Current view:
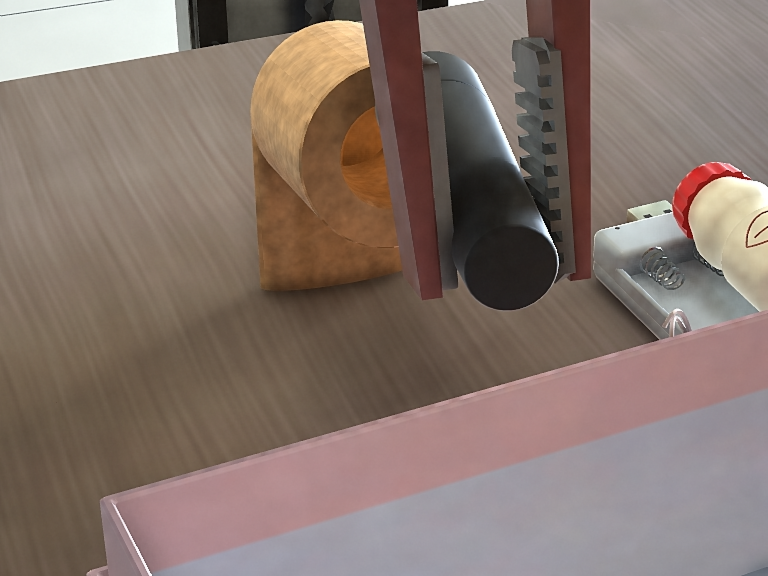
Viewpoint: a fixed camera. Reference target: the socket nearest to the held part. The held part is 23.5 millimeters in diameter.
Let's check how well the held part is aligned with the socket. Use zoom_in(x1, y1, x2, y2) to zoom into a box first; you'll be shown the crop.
zoom_in(240, 0, 670, 430)
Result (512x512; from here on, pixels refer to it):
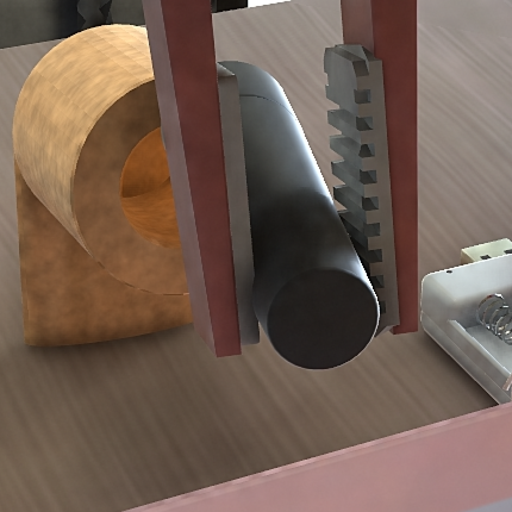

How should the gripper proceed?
Swing the held part's back end 7.7° right and 7.4° up in the image, pivoting on its leading end. Move the held part 5.1 mm left and 13.6 mm down in the image. Then guide it straight in.

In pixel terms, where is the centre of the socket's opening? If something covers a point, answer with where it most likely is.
(183, 185)

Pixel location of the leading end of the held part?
(225, 122)

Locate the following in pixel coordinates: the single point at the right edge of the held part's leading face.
(289, 120)

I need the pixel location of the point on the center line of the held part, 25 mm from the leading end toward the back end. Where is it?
(250, 173)

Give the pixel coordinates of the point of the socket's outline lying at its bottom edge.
(183, 248)

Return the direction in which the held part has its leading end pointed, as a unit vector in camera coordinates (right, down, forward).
[-0.15, -0.43, 0.89]

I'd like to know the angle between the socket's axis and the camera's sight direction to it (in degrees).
22.0°

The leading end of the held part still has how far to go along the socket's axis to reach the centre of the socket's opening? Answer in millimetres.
9.1 mm

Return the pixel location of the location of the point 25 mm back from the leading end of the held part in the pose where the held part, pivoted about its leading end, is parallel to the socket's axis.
(270, 153)

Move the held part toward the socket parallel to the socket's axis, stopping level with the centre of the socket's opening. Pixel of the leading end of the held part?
(209, 111)
